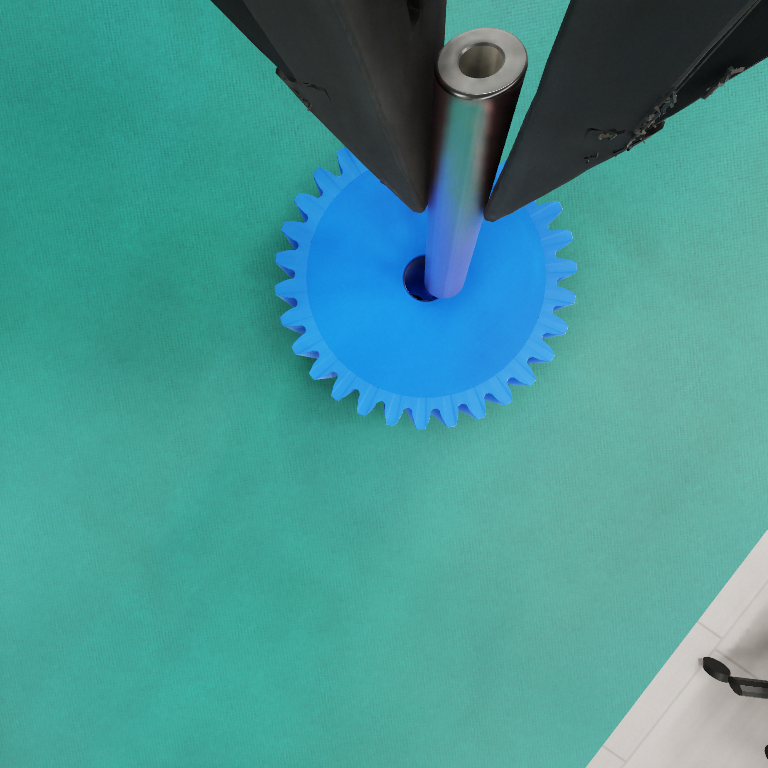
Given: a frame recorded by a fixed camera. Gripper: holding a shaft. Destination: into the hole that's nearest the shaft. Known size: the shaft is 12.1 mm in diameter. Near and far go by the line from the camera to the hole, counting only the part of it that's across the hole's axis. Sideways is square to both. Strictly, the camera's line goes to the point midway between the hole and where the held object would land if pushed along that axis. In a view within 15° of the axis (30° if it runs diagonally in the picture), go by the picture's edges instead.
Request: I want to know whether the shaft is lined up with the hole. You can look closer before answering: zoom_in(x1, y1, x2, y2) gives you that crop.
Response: zoom_in(350, 160, 550, 360)
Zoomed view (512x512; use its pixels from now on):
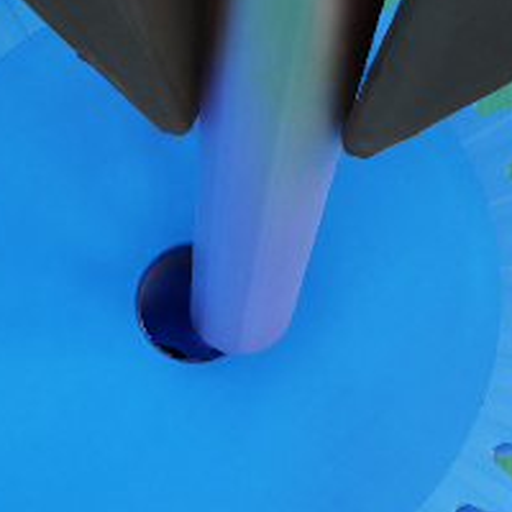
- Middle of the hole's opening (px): (195,302)
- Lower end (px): (240,310)
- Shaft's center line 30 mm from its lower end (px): (274,110)
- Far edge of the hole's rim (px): (223,253)
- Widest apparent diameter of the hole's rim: 113 px
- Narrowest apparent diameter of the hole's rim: 110 px
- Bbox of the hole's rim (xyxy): [139, 246, 250, 359]
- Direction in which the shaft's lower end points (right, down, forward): [0.11, 0.20, 0.97]
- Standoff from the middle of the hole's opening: 3.0 mm
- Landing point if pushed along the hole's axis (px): (235,317)
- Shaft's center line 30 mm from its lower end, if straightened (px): (318,194)

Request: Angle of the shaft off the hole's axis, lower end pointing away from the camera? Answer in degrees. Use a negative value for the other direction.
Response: -9

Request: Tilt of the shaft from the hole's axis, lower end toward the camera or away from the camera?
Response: Toward

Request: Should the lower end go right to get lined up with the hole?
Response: No

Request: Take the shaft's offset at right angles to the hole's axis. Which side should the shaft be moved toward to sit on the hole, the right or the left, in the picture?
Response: left

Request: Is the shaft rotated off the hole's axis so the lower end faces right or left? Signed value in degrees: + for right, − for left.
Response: 12
